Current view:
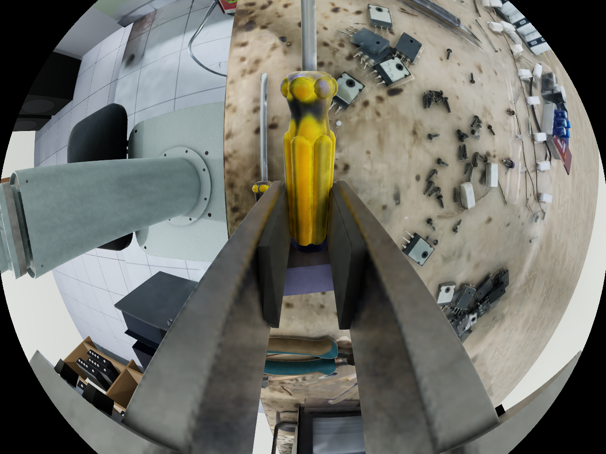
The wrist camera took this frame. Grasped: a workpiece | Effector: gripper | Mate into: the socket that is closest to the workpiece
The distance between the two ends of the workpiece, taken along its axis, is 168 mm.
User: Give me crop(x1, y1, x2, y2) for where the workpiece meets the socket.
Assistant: crop(180, 90, 420, 330)
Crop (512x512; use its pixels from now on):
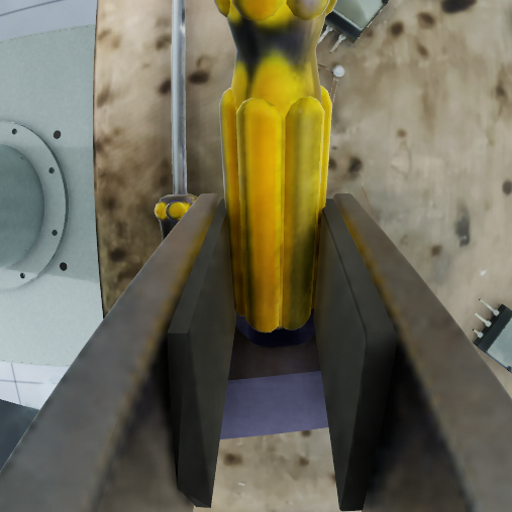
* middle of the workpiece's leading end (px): (274, 310)
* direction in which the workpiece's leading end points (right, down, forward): [0.01, 0.76, 0.65]
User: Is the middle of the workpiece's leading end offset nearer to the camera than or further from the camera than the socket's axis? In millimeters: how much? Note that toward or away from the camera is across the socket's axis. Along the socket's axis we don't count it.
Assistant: 1.7 mm nearer
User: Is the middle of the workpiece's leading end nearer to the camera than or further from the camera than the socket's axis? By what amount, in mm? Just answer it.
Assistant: 1.7 mm nearer
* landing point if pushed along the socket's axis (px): (274, 323)
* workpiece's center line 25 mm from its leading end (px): (275, 214)
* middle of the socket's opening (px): (277, 318)
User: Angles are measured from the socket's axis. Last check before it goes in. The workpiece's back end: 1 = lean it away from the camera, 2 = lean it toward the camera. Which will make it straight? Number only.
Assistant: 1
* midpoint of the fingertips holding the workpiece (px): (276, 262)
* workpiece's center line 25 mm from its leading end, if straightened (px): (273, 209)
